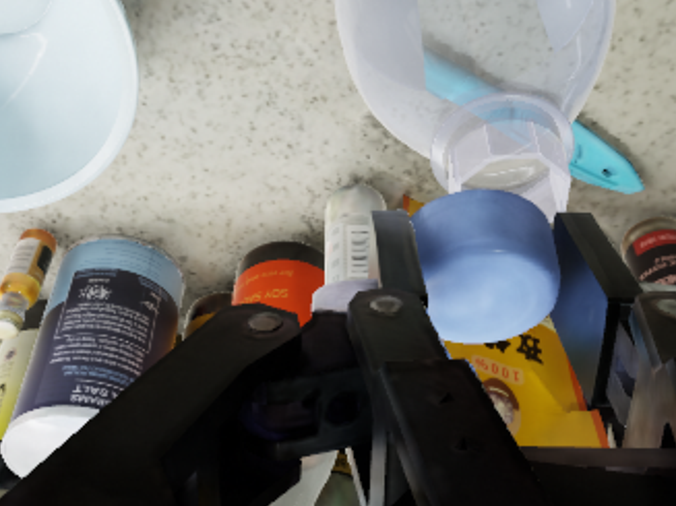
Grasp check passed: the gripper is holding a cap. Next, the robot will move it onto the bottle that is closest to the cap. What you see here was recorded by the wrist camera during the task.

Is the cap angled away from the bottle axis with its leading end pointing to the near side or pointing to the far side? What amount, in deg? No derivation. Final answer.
near side, 2°

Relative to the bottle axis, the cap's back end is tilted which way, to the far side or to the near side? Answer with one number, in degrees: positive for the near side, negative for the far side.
-2

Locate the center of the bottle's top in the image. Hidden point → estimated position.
[510, 198]

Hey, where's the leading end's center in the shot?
[473, 244]

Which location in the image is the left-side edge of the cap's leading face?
[397, 257]

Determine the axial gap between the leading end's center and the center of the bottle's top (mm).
13.6 mm

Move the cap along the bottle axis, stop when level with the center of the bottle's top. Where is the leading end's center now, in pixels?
[466, 200]

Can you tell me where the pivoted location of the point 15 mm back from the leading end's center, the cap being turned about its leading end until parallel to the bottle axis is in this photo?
[481, 298]

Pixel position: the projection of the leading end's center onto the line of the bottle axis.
[519, 242]
